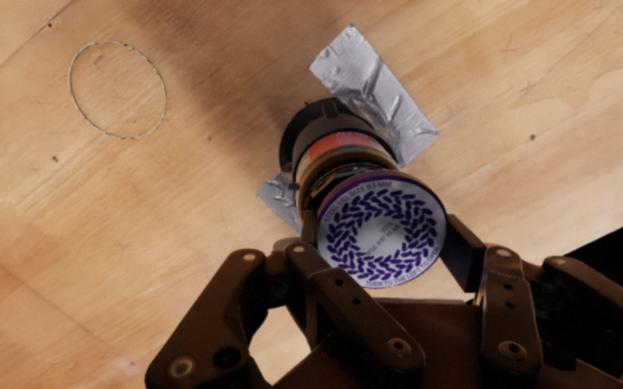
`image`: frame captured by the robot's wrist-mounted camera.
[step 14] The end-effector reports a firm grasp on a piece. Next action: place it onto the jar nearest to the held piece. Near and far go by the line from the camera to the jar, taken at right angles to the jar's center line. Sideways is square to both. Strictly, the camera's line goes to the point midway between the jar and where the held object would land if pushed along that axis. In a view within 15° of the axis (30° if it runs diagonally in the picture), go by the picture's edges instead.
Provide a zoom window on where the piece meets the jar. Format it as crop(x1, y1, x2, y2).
crop(220, 90, 500, 370)
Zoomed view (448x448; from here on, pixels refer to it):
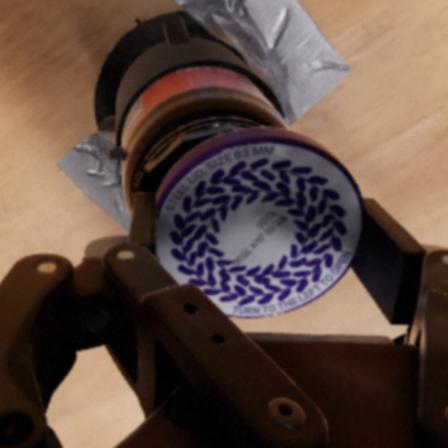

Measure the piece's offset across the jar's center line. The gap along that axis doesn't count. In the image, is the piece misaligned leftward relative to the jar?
No

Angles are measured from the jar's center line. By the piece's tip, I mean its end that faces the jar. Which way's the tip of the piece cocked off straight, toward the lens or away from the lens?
Toward

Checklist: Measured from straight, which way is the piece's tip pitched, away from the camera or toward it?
The tip is pitched 2.2° toward the camera.

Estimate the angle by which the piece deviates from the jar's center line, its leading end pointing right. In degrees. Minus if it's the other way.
2.7

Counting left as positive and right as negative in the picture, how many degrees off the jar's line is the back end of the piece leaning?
2.7°

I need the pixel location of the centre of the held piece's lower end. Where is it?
(251, 220)

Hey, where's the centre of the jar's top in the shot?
(223, 214)

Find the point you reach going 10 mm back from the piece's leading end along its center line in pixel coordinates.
(257, 237)

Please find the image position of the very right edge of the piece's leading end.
(352, 186)

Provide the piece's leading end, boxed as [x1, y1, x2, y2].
[151, 126, 354, 299]

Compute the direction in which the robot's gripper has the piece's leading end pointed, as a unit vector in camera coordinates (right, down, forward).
[0.01, -0.44, 0.90]

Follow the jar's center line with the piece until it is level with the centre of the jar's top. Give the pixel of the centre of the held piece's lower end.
(248, 212)

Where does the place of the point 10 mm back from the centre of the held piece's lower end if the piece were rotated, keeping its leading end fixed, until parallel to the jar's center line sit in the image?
(258, 236)

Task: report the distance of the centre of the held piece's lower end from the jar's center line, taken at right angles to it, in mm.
8.2 mm
